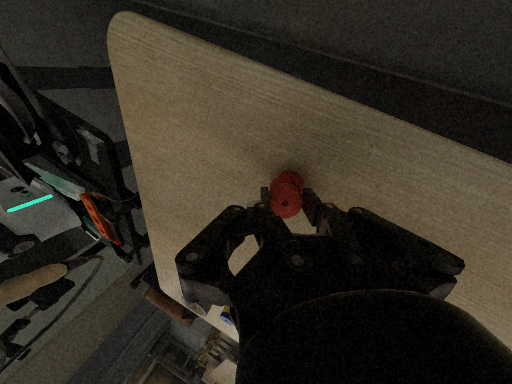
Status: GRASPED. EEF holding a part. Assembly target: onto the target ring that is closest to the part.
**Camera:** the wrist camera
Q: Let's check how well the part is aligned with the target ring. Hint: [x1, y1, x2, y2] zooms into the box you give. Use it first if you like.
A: [210, 140, 310, 240]
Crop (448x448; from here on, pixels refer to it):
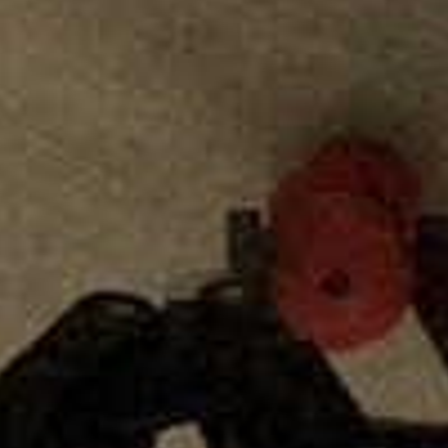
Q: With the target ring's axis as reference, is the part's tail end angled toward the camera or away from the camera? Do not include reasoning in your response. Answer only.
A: toward
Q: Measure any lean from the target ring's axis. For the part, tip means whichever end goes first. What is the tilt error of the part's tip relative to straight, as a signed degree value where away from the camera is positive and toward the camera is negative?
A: +22°
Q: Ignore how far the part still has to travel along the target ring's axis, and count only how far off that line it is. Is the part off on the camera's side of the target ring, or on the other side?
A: the camera's side
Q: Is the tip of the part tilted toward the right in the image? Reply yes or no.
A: no
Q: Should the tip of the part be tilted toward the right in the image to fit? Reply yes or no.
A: yes
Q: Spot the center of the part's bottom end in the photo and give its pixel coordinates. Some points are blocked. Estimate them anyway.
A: (328, 266)
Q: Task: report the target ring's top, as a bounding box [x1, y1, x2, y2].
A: [266, 165, 407, 287]
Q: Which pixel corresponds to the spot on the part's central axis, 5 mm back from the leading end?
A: (332, 274)
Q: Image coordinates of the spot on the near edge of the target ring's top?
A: (361, 172)
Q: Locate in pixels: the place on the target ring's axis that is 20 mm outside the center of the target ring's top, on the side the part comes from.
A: (312, 272)
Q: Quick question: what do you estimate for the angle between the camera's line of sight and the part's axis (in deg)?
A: 25°
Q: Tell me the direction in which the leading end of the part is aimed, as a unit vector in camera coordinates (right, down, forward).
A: [-0.03, -0.34, 0.94]
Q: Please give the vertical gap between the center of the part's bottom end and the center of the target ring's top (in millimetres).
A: 17.9 mm
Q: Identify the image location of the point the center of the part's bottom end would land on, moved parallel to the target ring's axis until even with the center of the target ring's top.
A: (346, 227)
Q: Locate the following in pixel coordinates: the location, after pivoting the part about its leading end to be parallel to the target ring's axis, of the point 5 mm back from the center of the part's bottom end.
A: (322, 278)
